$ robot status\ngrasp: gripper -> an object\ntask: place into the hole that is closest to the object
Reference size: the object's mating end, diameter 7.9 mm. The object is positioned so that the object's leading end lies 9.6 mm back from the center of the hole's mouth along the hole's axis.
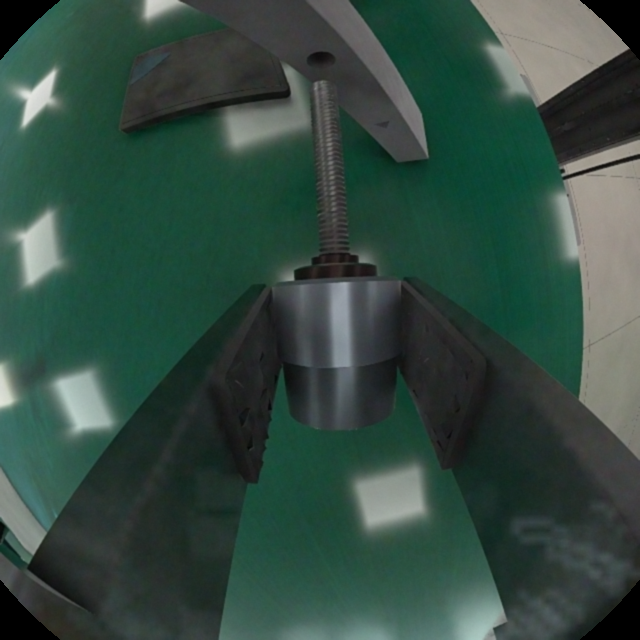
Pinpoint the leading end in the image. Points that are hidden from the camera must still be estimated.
(322, 88)
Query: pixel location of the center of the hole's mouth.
(321, 60)
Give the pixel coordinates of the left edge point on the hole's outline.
(306, 61)
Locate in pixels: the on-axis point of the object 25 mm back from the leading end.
(328, 157)
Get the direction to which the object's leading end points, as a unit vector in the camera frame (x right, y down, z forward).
[-0.06, -0.99, -0.12]
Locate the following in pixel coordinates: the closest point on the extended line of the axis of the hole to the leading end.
(322, 82)
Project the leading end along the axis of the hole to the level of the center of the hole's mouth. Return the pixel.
(321, 66)
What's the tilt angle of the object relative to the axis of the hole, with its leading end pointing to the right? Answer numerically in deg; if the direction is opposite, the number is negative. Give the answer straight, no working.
-1
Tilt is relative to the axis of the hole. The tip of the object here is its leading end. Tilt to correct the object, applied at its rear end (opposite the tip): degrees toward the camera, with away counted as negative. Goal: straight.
-3°
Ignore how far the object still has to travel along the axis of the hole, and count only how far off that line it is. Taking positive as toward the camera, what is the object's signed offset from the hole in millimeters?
-3.3 mm
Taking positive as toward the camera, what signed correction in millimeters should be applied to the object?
+3.3 mm
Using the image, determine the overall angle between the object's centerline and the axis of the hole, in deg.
4
